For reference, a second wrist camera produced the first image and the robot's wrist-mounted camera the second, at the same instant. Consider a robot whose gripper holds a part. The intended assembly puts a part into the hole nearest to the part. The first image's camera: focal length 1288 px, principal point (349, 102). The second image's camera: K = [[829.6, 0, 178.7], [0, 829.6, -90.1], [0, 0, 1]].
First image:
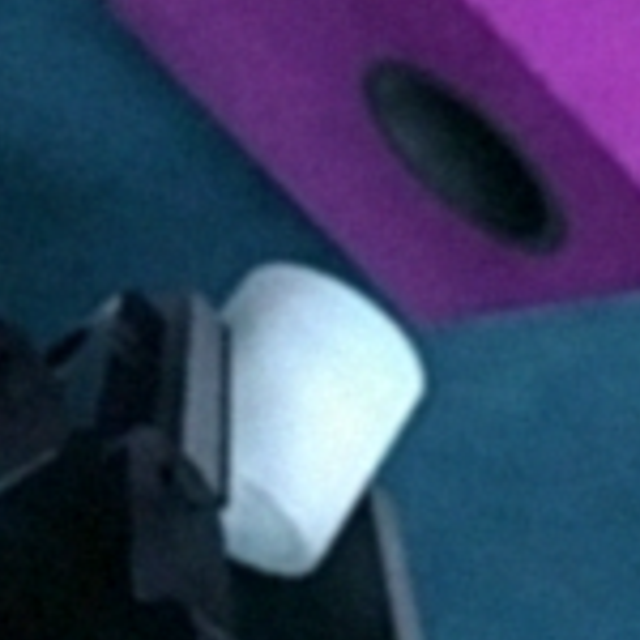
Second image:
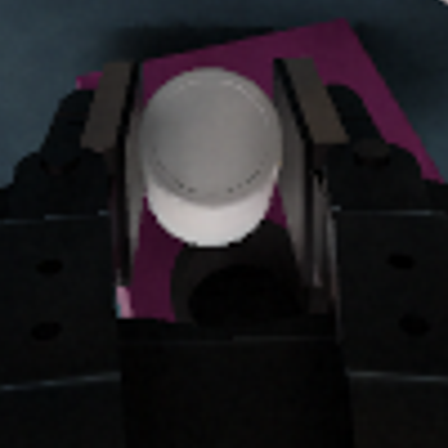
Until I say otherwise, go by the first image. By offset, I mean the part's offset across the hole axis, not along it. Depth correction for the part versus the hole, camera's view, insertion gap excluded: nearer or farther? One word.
nearer
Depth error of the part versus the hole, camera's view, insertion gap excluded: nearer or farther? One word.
farther
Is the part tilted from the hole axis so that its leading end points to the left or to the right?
Left
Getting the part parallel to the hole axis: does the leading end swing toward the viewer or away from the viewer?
Toward
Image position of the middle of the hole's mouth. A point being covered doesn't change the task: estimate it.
(460, 159)
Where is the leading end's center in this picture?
(331, 337)
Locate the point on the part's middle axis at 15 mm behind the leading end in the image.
(264, 434)
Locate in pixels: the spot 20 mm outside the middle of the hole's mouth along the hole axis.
(349, 277)
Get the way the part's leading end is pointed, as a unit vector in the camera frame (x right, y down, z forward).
[0.50, -0.64, 0.59]
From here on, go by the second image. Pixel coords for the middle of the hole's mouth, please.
(247, 287)
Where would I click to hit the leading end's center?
(208, 178)
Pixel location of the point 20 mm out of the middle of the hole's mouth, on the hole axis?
(251, 234)
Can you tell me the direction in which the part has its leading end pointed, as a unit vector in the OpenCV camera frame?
[0.02, 0.57, 0.82]
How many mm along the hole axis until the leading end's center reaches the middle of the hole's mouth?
23.7 mm
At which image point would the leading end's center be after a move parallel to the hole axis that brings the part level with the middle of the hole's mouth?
(207, 243)
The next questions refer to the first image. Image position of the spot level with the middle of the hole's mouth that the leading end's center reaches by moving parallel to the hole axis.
(455, 203)
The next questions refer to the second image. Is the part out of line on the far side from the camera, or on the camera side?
On the far side from the camera, 8.8 mm.
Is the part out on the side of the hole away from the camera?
Yes
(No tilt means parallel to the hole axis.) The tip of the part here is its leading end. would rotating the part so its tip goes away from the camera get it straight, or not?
no
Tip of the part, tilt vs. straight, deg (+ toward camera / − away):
-17°
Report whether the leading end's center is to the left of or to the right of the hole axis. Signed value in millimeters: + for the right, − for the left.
-8.8
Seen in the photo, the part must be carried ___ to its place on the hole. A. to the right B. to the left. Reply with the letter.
A
